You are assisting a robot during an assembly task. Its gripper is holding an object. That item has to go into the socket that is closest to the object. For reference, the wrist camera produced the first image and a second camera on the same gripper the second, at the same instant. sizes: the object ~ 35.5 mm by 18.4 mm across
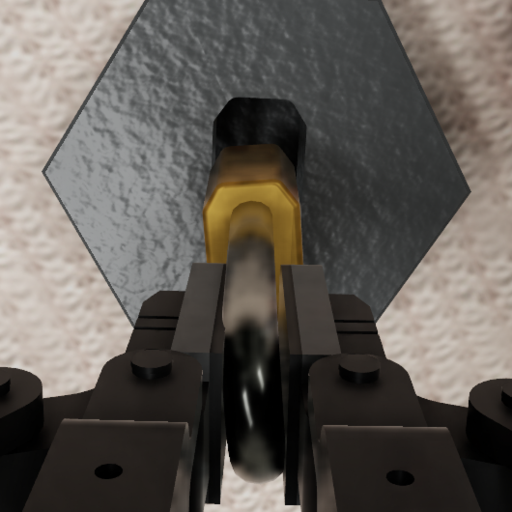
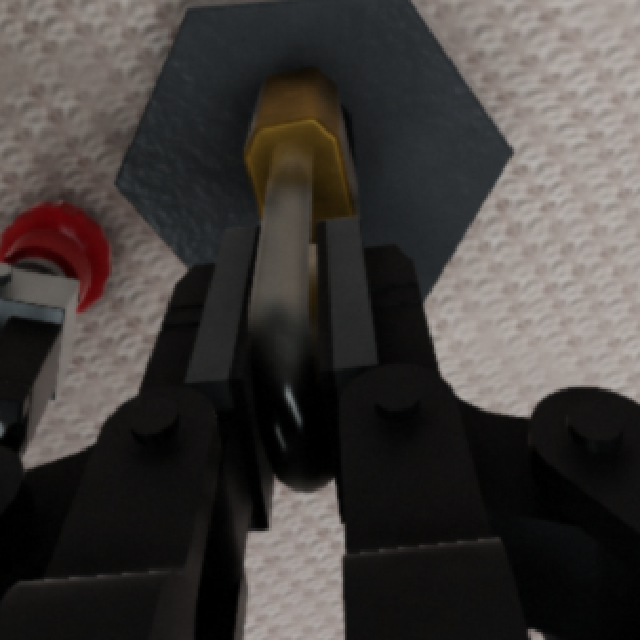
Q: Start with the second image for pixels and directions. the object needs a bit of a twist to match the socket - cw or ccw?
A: cw
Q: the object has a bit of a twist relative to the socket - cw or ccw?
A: ccw
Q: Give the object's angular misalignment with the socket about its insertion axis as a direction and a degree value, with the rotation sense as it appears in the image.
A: anticlockwise 7 deg
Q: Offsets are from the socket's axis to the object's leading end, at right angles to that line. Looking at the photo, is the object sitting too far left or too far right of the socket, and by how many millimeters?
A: Too far left, 1.3 mm
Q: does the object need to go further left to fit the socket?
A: no
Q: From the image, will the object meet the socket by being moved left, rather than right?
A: No
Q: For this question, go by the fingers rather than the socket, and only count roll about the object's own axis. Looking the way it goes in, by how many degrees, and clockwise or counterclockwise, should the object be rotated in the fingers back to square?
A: It should be rotated 5° clockwise back to square.
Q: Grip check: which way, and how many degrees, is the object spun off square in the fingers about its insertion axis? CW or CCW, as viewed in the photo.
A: CCW 5°
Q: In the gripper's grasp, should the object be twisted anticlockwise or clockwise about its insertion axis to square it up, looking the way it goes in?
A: Clockwise
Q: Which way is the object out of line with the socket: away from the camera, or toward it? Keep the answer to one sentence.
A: It is out of line toward the camera.
